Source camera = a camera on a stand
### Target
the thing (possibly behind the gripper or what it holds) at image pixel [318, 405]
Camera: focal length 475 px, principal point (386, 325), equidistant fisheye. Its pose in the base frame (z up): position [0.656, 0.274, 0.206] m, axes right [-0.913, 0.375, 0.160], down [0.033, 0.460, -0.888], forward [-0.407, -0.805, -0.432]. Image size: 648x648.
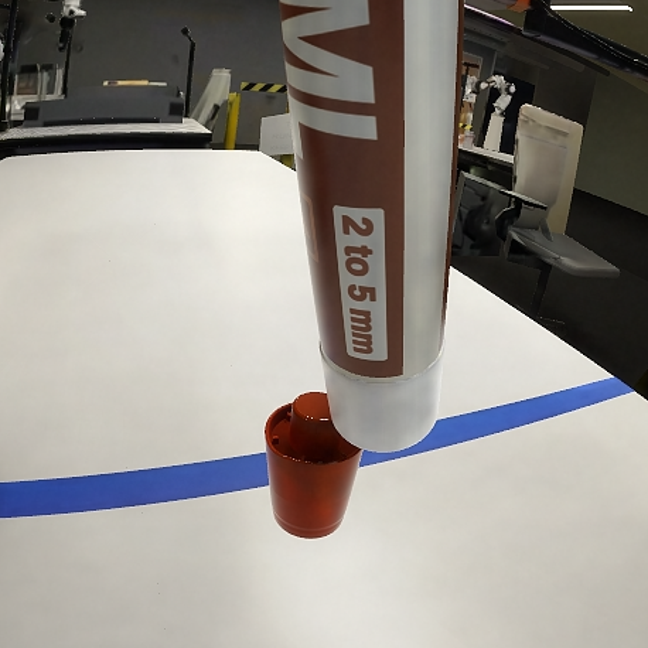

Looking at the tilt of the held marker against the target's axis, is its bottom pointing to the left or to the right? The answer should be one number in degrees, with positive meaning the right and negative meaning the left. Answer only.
9
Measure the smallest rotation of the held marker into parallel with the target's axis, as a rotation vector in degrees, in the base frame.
[12, -16, 0]
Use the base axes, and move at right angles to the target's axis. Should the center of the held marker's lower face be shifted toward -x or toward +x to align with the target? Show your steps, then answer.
Move to the right ≈ -11.1 mm, along [-0.92, 0.40, 0.00]
Move away from the viewer ≈ 2.6 mm, along [-0.40, -0.92, 0.00]
x: -11.1 × -0.92 + 2.6 × -0.4 = 9.2 mm
Answer: +x
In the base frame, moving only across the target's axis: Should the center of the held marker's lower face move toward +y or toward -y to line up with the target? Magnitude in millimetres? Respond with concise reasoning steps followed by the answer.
Move to the right ≈ -11.1 mm, along [-0.92, 0.40, 0.00]
Move away from the viewer ≈ 2.6 mm, along [-0.40, -0.92, 0.00]
y: -11.1 × 0.4 + 2.6 × -0.92 = -6.8 mm
Answer: 6.8 mm -y
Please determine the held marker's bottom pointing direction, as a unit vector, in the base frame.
[-0.27, -0.20, -0.94]
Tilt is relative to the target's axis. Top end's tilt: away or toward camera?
toward
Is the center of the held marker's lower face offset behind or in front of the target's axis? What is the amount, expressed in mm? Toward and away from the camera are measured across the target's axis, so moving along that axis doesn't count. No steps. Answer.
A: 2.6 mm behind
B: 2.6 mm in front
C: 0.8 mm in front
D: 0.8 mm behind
B
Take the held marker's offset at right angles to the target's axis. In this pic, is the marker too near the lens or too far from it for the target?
Too near
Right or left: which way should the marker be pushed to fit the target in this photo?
It should be pushed to the left.
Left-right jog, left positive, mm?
11.1 mm
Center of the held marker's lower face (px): (384, 408)
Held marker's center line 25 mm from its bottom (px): (380, 287)
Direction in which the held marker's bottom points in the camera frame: [0.02, 0.74, 0.67]
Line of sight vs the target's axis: 54°
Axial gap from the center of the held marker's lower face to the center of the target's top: 3.4 mm
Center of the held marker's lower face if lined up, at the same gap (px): (320, 389)
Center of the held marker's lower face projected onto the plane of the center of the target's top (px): (381, 424)
